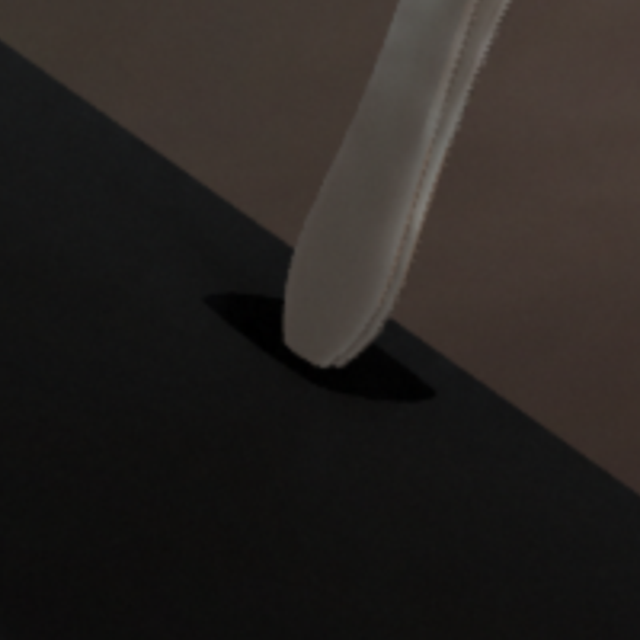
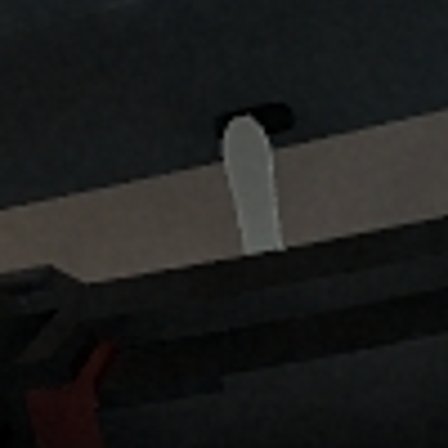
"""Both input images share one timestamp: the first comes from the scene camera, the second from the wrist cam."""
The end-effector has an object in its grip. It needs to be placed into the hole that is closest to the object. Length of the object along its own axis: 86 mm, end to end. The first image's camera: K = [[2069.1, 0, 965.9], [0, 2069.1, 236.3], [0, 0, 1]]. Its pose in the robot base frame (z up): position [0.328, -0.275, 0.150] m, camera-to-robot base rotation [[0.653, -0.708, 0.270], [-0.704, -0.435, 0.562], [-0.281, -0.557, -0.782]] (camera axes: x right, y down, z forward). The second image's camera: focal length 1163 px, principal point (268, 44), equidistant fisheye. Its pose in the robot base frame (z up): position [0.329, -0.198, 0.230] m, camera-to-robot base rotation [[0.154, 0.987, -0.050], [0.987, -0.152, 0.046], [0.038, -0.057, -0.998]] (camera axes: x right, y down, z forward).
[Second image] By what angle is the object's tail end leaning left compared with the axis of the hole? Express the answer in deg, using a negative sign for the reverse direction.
-1
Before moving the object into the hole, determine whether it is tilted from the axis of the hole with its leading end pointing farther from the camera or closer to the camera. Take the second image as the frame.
Farther
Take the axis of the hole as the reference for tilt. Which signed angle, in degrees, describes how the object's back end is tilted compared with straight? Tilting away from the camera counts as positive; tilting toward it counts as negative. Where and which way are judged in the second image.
-4°
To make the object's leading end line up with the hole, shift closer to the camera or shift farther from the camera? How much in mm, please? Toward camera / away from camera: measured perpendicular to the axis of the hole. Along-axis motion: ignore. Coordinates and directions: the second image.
Farther, 1.6 mm
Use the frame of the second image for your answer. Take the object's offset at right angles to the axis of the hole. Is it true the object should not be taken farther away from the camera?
No
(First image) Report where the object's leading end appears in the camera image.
(314, 354)
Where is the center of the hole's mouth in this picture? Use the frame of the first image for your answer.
(320, 346)
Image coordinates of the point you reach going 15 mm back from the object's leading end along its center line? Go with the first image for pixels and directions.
(422, 82)
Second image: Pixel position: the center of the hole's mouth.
(253, 123)
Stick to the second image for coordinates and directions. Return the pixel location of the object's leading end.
(241, 121)
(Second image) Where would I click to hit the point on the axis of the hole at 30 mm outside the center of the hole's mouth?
(289, 335)
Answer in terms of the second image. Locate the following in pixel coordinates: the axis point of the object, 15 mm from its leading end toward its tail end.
(259, 221)
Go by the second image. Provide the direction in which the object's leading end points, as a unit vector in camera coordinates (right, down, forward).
[-0.16, -0.81, 0.56]
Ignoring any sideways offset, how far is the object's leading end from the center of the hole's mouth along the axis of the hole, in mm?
0.2 mm
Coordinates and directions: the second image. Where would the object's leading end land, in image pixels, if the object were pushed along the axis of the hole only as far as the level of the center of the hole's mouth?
(241, 120)
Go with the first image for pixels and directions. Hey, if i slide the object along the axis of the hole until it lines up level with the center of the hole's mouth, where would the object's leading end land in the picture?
(312, 357)
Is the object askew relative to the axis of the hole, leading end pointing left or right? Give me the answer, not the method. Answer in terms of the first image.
Right
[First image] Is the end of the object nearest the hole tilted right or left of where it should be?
right
